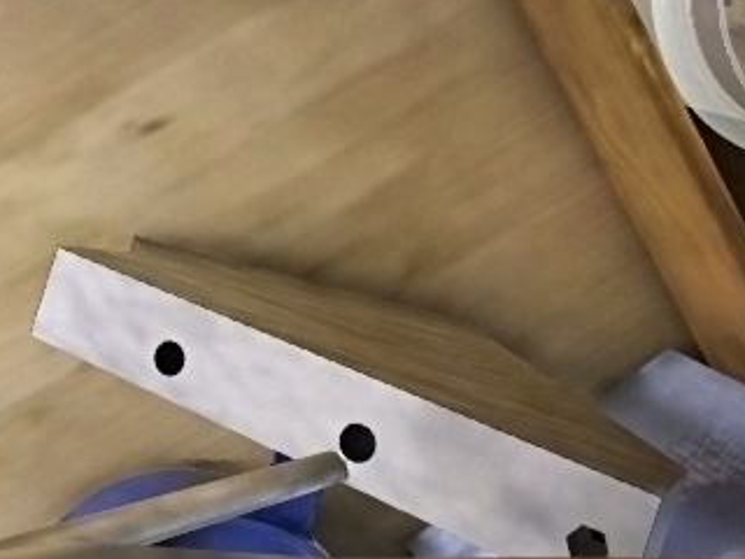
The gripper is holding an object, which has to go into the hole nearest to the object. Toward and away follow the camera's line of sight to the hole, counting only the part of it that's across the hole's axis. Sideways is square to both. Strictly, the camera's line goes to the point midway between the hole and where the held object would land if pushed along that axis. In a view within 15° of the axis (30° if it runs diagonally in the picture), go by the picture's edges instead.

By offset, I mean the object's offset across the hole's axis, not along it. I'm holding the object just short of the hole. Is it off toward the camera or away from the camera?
It's off toward the camera.
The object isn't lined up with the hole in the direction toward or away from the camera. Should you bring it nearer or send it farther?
Farther
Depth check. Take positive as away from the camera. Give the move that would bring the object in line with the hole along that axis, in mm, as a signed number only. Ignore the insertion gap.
+7.3
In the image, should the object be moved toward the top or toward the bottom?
Top
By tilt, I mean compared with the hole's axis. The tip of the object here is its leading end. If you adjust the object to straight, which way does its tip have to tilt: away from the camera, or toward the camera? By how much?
Away from the camera, 6 degrees
